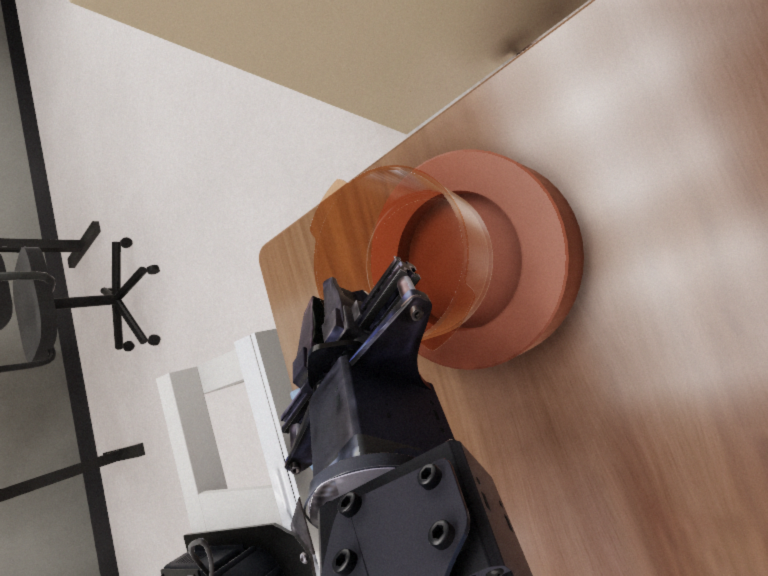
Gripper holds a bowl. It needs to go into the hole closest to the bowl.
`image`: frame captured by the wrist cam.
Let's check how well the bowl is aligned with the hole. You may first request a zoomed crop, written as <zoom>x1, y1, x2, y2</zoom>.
<zoom>330, 150, 620, 440</zoom>
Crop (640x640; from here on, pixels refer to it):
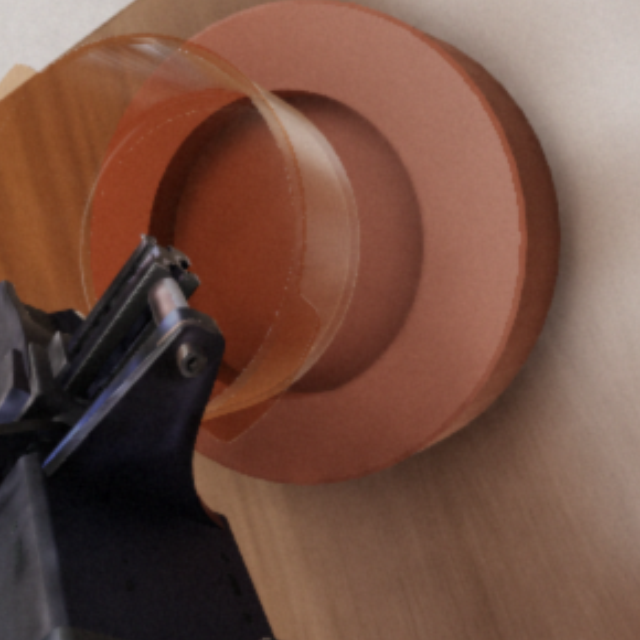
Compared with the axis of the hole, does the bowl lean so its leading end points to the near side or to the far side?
Far side
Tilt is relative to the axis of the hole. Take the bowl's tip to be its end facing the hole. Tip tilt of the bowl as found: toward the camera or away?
As found, the tip is tilted 4.8° away from the camera.
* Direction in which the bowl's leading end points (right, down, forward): [0.56, 0.01, 0.83]
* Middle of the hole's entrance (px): x=270, y=246
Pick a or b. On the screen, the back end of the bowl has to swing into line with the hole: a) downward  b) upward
a
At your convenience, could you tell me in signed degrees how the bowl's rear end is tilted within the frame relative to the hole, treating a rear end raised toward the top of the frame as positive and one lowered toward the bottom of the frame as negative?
+4.4°
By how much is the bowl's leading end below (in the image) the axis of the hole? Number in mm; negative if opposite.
0.2
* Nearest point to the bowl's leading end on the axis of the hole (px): x=205, y=248
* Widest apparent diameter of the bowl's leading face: 324 px
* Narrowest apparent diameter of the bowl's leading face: 284 px
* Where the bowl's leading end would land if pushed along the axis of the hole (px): x=269, y=247
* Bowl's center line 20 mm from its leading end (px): x=161, y=244
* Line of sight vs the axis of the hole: 29.2°
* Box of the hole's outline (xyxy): [148, 89, 423, 400]
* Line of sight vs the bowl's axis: 28.8°
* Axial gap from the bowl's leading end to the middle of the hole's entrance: 32.0 mm
